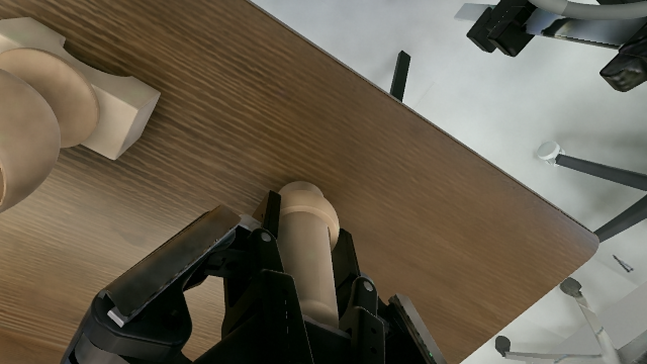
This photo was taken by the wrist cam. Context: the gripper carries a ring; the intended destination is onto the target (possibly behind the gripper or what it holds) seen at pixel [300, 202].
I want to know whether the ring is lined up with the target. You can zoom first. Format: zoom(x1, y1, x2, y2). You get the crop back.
zoom(250, 150, 360, 260)
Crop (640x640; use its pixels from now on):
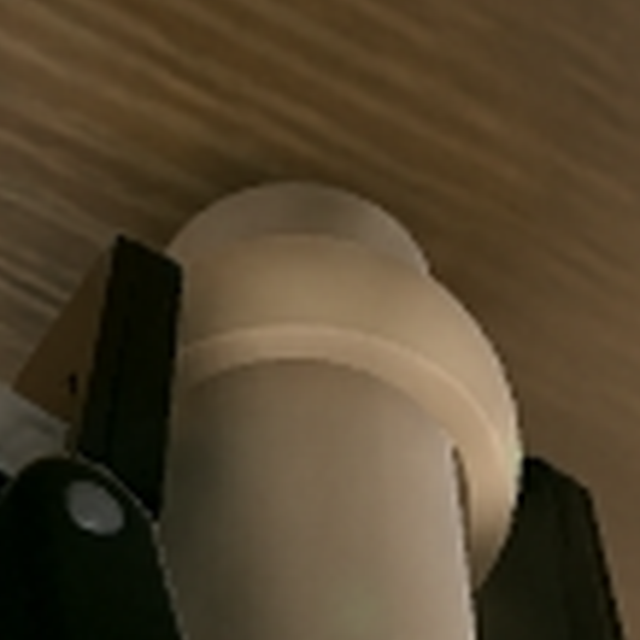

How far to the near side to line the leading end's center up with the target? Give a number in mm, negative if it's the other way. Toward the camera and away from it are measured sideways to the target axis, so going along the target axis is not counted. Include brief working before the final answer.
Leading end at [294, 407], target at [293, 306]
Gap along the axis ≈ 15.5 mm
Pushed straight on, it lands at [294, 321]
Its miss has a component of 15.4 px to the far side
Scale that way ≈ 8.05 px/mm
Offset = 15.4 / 8.05 = 1.9 mm
Answer: 1.9

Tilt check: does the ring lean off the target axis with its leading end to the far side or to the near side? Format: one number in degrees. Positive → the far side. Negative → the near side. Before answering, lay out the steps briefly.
If it were straight, the ring would be seen about 35° from end-on
It's seen about 36° from end-on
Its tail end leans 36 - 35 = 1° to the far side, so its leading end points to the near side
Answer: -1

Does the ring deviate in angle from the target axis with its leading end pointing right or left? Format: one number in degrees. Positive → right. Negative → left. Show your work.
Leading end at [294, 407]
10 mm back along its center line: [294, 470]
If it were straight, that would be at [295, 469]
The difference has a component of 0.9 px left
At about 10.68 px/mm, that's 0.9 / 10.68 = 0.1 mm
Its tail end leans asin(0.1 / 10) = 1° that way, so its leading end points right
Answer: 1
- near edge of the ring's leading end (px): [293, 229]
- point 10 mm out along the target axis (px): [293, 359]
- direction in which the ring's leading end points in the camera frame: [-0.05, -0.49, 0.87]
